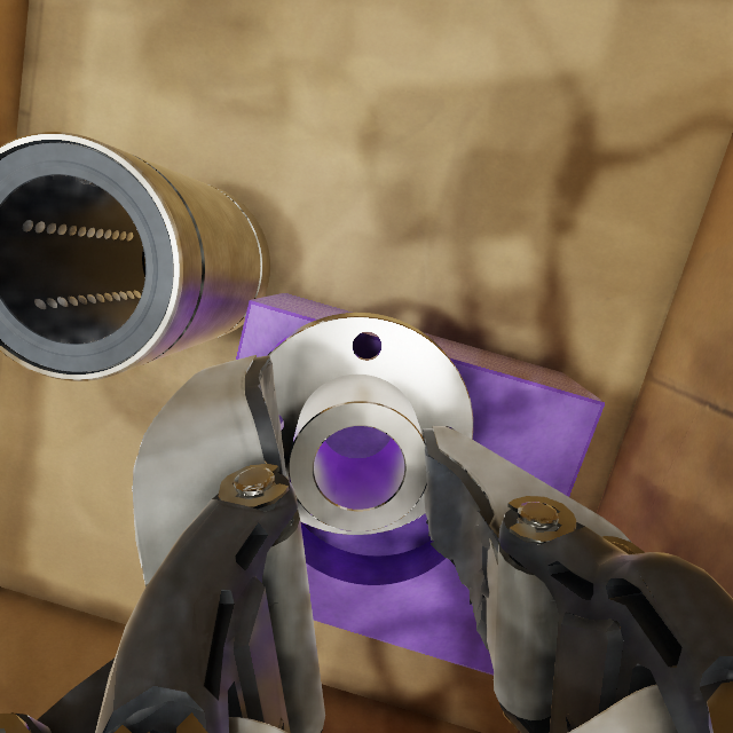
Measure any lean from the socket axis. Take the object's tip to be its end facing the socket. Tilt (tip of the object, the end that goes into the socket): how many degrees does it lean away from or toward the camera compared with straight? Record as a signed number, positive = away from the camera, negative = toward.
-2°

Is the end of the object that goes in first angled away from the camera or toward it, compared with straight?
toward

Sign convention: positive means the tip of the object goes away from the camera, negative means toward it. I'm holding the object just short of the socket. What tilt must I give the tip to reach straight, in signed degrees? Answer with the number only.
2

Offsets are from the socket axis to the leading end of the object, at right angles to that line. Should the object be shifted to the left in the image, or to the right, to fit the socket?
It should be shifted to the right.

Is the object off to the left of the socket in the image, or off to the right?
It's off to the left.

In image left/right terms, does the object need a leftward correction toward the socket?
No

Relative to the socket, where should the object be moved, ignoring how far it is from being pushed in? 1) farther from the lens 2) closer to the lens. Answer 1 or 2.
1

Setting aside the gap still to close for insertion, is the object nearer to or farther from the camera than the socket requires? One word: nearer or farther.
nearer

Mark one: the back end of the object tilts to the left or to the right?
right

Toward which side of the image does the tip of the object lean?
Left
